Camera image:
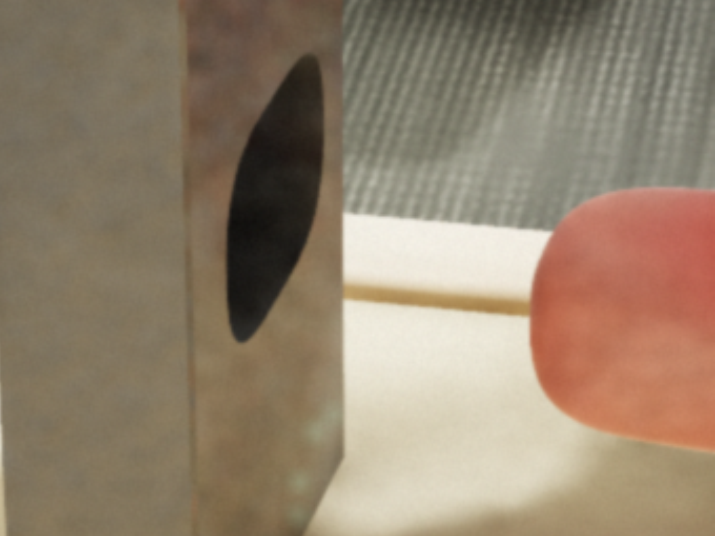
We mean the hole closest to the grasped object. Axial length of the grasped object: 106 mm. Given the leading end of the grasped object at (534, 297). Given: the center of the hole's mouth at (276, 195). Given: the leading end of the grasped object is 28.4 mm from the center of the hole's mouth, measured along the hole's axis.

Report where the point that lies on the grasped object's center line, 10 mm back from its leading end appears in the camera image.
(625, 307)

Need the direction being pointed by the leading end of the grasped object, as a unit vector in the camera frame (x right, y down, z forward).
[-0.95, -0.11, 0.30]

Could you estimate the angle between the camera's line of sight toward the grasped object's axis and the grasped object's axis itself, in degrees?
80

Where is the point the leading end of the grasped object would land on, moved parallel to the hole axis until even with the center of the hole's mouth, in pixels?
(283, 266)

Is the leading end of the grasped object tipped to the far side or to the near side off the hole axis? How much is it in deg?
0°

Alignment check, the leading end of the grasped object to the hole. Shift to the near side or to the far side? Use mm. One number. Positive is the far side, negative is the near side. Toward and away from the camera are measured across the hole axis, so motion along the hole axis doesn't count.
-7

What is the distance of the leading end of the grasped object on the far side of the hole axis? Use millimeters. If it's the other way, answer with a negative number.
+7

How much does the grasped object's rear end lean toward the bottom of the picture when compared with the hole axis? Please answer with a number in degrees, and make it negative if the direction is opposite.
0

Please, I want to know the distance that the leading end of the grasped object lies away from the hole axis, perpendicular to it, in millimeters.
10
